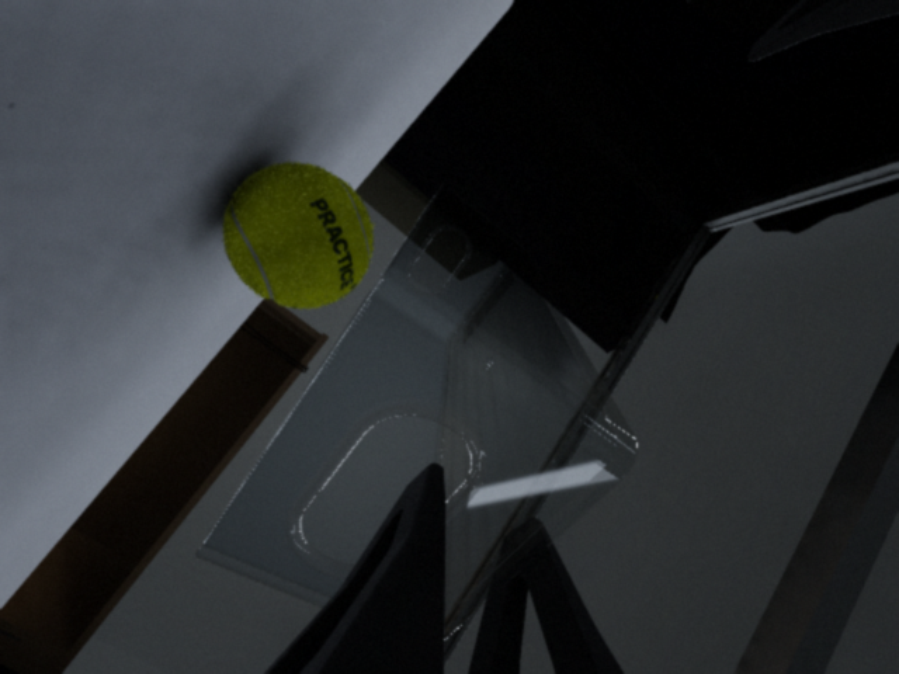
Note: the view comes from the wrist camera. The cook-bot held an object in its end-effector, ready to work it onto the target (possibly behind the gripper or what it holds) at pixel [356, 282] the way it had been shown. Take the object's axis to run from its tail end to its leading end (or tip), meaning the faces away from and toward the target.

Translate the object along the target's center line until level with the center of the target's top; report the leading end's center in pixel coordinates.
(361, 276)
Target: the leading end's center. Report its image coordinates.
(373, 286)
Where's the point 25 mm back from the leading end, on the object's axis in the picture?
(416, 314)
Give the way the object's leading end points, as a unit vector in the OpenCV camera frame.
[-0.81, -0.55, -0.20]
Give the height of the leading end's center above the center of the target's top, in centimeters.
0.73 cm
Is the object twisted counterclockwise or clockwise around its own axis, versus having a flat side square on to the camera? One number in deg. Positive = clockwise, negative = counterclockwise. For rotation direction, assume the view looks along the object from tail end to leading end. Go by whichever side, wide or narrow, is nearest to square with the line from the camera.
-20
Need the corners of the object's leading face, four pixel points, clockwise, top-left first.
(443, 181), (384, 274), (184, 568), (371, 289)
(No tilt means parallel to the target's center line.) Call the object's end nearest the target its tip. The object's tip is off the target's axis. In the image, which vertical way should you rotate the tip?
Up
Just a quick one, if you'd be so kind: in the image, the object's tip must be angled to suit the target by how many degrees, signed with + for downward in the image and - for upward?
-4°
